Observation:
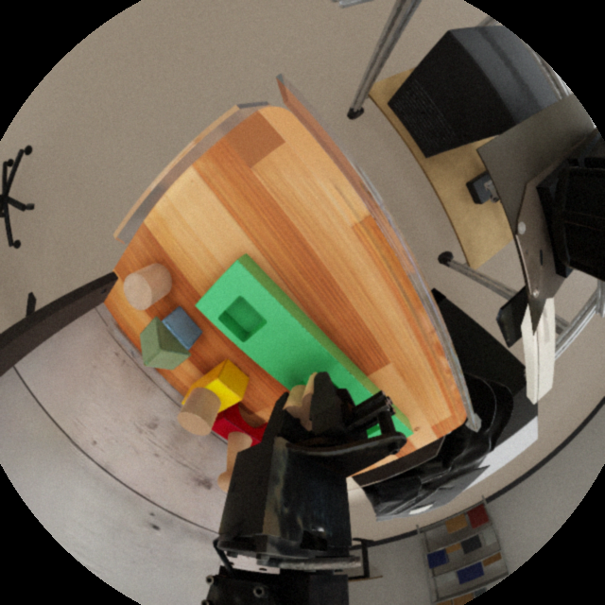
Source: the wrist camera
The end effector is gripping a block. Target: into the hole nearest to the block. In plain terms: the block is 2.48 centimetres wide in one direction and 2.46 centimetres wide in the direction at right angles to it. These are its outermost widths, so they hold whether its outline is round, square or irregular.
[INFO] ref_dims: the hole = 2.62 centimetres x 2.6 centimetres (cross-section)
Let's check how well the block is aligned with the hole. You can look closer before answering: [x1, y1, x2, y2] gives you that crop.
[240, 300, 380, 440]
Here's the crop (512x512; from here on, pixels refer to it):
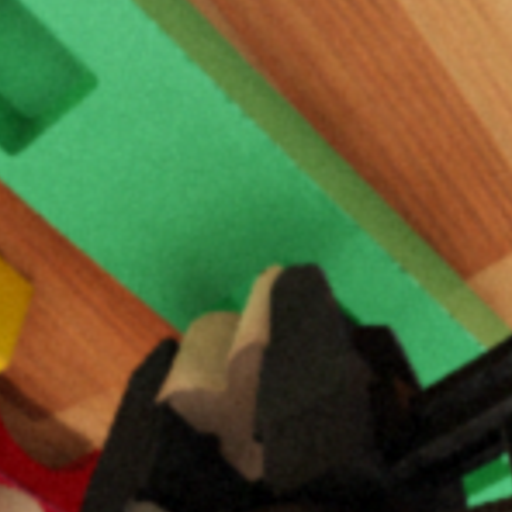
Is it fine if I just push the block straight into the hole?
Not yet. Swing the block's tail end 9 degrees to the right and 10 degrees away from the viewer, pivoting on its leading end. Move the block 1.4 mm to the right and 11.6 mm away from the viewer. Then push it straight in.
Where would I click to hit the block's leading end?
(273, 337)
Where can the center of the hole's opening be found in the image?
(280, 320)
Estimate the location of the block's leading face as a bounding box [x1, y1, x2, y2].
[184, 259, 364, 407]
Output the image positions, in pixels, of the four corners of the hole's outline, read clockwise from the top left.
(193, 315), (287, 254), (365, 323), (273, 378)
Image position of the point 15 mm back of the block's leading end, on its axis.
(260, 383)
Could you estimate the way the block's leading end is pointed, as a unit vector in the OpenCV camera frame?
[0.19, -0.21, 0.96]
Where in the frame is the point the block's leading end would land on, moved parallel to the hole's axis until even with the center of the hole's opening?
(272, 280)
